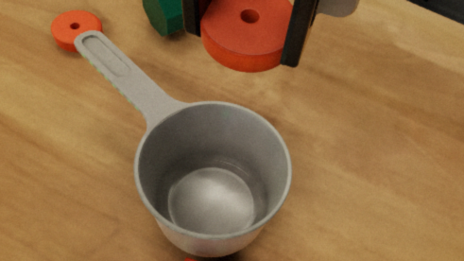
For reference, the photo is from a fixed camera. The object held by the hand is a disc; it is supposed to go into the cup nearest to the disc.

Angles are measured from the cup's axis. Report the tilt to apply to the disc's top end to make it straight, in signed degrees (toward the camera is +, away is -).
-3°

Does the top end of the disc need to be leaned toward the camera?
No

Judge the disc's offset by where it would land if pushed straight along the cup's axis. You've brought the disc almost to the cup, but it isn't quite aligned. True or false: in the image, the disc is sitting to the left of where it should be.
False

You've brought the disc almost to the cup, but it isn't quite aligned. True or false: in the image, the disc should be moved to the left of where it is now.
True

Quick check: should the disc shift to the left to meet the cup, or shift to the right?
It should shift to the left.

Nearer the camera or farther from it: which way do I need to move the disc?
Nearer the camera.

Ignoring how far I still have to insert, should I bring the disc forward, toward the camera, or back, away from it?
I should bring it forward.

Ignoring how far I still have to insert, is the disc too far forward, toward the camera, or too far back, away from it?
It's too far back.
